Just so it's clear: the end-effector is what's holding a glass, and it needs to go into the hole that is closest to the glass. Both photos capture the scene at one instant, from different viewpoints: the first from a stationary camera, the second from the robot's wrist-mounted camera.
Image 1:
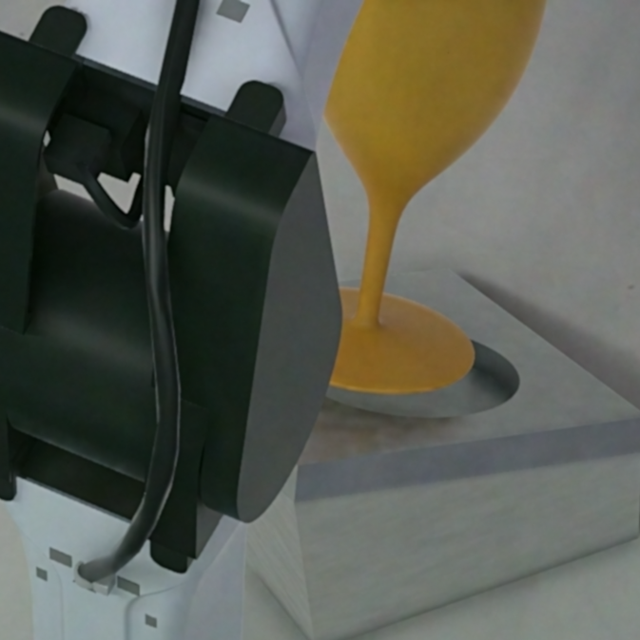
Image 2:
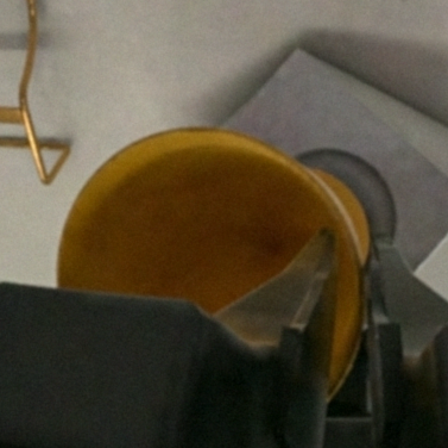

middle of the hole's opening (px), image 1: [404, 369]
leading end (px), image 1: [362, 342]
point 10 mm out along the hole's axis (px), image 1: [407, 342]
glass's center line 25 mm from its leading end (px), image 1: [373, 275]
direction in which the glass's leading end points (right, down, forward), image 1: [-0.14, 0.87, 0.46]
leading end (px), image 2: [297, 238]
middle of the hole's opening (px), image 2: [324, 218]
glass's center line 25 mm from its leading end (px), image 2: [289, 242]
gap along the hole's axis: 10.9 mm
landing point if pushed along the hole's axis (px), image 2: [302, 237]
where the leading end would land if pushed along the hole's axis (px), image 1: [359, 371]

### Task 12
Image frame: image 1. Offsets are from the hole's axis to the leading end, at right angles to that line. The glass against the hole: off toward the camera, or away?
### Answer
toward the camera

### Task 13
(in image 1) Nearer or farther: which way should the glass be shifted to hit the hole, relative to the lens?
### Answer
Farther

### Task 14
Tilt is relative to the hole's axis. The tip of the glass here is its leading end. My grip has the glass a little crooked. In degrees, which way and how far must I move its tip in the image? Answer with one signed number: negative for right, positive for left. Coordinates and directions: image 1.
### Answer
-3°

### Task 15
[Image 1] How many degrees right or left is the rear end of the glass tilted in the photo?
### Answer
3° right.

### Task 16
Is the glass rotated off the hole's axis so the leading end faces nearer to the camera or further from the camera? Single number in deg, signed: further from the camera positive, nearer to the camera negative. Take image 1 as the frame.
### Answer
+3

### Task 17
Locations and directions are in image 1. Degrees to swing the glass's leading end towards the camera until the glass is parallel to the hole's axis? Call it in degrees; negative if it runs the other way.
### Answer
+3
